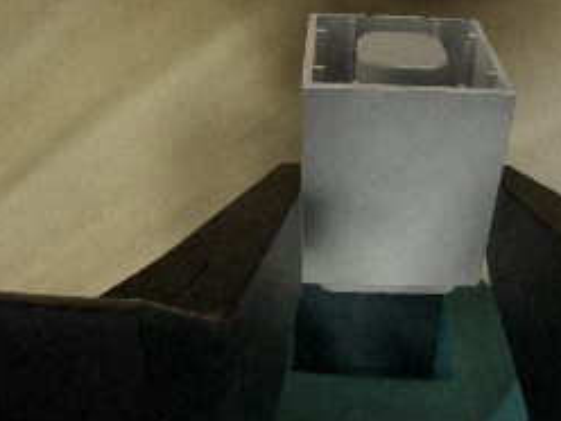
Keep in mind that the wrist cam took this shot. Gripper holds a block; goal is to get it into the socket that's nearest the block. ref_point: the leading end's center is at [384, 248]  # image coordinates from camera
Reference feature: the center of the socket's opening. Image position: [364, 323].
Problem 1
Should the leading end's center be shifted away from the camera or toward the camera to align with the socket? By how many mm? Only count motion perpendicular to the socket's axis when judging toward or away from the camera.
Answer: toward, 3.8 mm
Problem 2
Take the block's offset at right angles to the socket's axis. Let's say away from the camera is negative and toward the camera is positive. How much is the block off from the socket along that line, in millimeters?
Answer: -3.8 mm
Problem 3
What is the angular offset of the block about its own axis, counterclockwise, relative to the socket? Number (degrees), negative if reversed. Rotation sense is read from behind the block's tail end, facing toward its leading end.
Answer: 5
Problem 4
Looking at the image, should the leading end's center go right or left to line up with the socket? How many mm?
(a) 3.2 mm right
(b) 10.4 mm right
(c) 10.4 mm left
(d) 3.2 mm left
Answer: d
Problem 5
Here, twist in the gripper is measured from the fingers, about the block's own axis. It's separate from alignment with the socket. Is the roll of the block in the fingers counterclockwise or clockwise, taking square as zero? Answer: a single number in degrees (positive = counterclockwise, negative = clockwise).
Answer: -1
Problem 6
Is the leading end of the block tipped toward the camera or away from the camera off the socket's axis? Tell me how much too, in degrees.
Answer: away, 12°
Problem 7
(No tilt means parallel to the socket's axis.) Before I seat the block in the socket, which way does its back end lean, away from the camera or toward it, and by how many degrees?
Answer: Toward the camera, by 12 degrees.
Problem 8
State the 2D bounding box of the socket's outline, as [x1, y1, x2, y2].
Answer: [265, 275, 454, 381]
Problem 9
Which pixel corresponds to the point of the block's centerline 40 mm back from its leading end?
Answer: [401, 64]
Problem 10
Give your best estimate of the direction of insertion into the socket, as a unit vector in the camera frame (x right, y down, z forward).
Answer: [-0.01, 0.93, 0.37]
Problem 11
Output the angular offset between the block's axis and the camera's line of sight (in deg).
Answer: 50°
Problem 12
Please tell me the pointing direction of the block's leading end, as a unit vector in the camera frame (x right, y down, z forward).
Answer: [-0.01, 0.83, 0.56]
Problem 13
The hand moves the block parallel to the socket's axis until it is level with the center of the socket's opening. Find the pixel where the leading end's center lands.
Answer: [380, 314]
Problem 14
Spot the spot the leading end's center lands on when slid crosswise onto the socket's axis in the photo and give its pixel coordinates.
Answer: [368, 256]
